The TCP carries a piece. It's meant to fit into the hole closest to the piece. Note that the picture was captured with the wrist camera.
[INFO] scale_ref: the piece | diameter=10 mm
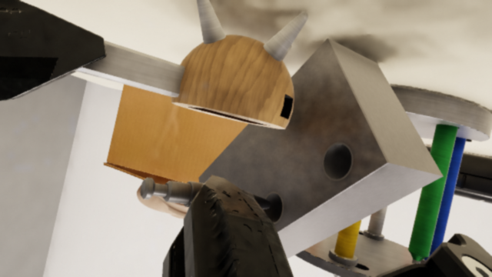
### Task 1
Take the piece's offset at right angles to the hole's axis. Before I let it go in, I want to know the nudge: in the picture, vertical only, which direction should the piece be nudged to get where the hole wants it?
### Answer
Down
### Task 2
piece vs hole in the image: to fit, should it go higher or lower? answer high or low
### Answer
low
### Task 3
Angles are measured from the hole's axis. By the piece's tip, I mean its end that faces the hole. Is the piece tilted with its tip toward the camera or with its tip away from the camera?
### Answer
It's tilted 2° with its tip toward the camera.
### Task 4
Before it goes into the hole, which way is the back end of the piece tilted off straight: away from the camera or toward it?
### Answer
The back end is tilted 2° away from the camera.
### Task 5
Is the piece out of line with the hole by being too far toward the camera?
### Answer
Yes
